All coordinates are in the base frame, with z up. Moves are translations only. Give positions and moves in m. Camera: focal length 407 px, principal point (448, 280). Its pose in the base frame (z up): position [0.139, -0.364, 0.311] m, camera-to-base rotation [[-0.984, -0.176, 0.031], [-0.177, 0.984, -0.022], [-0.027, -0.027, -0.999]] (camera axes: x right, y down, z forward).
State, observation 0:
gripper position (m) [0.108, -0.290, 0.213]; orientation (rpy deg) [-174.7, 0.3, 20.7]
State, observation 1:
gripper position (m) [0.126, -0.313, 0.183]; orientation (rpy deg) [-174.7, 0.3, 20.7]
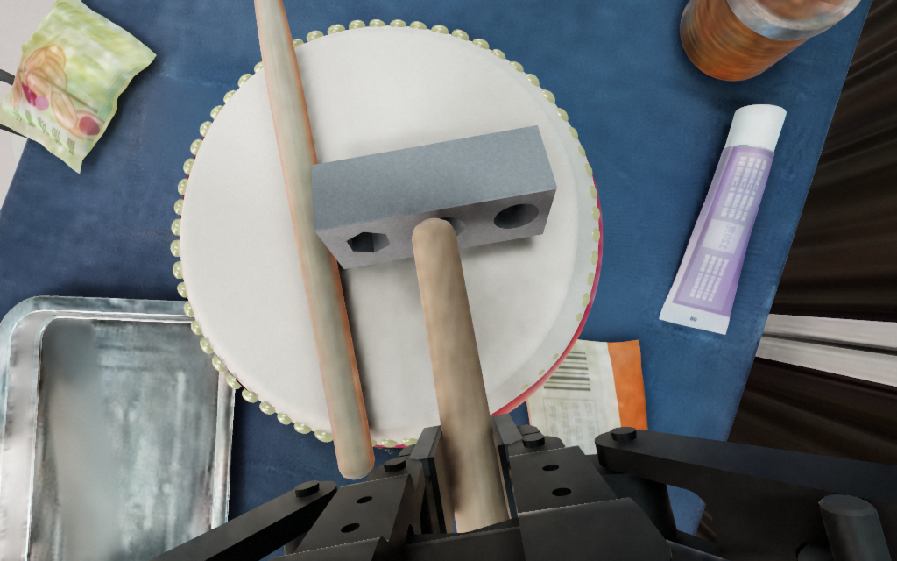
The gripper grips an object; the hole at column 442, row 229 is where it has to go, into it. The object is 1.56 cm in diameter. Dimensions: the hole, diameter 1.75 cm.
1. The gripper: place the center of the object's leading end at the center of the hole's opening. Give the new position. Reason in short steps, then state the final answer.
Now at [0.126, -0.313, 0.183]
Move by [-0.004, 0.000, -0.012]
x: 0.126 - 0.004 = 0.122
y: -0.313 + 0.000 = -0.313
z: 0.183 - 0.012 = 0.171
Final answer: [0.122, -0.313, 0.171]
